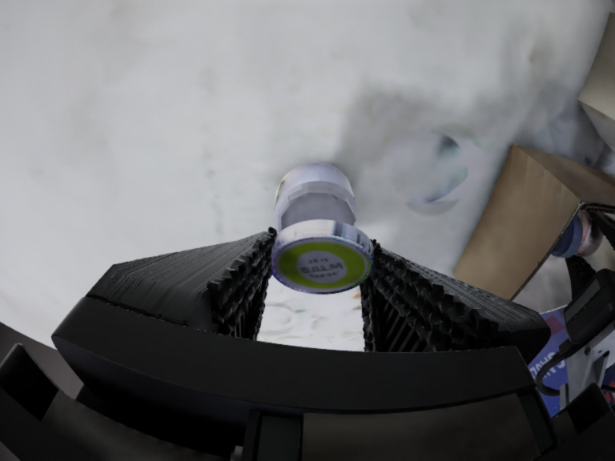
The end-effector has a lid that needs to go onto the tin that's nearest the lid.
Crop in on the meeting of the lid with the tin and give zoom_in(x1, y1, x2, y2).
zoom_in(250, 150, 430, 330)
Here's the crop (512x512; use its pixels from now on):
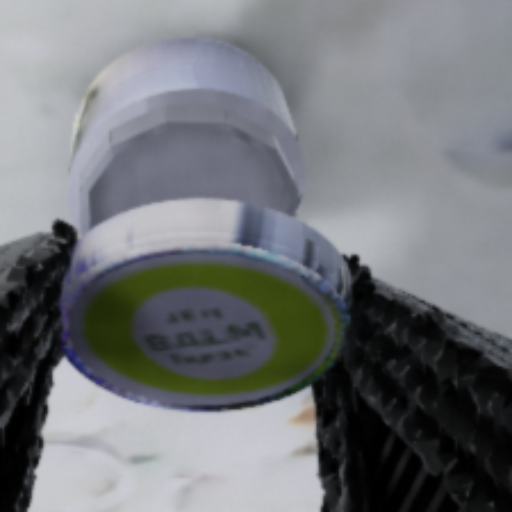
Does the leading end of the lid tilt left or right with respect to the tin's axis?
Right
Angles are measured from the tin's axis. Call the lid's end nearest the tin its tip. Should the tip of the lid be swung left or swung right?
It should be swung left.
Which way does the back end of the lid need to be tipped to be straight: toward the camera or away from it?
The back end needs to be tipped toward the camera.
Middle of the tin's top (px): (189, 214)
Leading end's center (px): (202, 301)
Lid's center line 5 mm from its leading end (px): (201, 331)
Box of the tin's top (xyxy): [79, 121, 298, 291]
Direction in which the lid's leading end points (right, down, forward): [0.08, -0.73, 0.68]
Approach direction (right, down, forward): [-0.04, -0.65, 0.76]
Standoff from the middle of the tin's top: 19.5 mm
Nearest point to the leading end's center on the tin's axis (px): (198, 302)
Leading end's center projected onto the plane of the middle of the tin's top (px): (193, 213)
